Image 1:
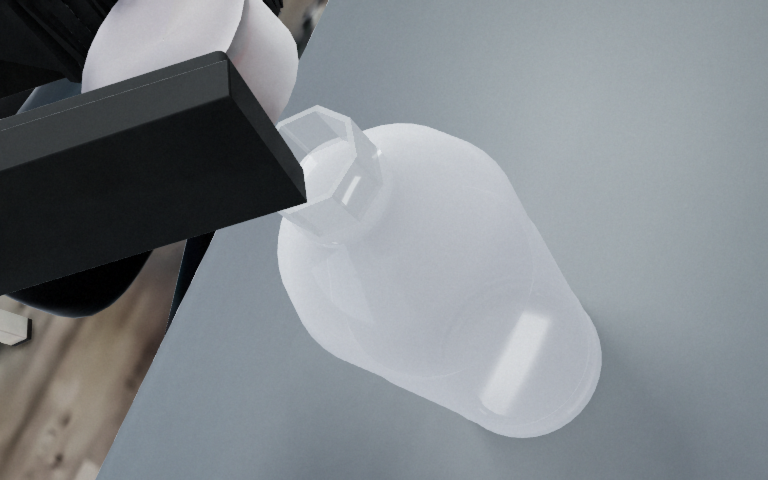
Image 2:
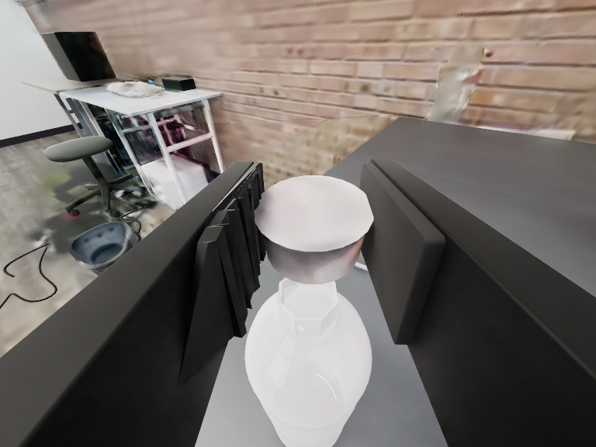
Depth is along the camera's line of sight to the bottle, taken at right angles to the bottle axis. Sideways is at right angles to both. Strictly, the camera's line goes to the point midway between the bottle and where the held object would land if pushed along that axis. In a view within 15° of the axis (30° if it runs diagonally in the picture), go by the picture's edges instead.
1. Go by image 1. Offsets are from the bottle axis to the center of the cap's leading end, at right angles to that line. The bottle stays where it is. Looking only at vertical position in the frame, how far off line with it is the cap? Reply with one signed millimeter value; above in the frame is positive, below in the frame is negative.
-0.7 mm
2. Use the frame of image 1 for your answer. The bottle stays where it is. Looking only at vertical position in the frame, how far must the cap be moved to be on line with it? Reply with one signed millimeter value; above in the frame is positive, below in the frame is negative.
+0.7 mm
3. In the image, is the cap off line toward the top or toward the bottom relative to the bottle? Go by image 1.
Toward the bottom
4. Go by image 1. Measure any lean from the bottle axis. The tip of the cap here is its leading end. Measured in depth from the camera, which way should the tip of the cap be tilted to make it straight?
Away from the camera
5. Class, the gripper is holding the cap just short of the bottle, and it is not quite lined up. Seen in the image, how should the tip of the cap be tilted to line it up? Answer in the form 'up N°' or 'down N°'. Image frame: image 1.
down 2°
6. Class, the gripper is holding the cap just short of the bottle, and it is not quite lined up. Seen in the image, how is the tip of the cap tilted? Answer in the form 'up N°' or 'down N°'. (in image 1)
up 2°
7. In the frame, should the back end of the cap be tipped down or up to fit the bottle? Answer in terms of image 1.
up
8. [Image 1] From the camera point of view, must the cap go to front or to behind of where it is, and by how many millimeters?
To behind, 1.7 mm
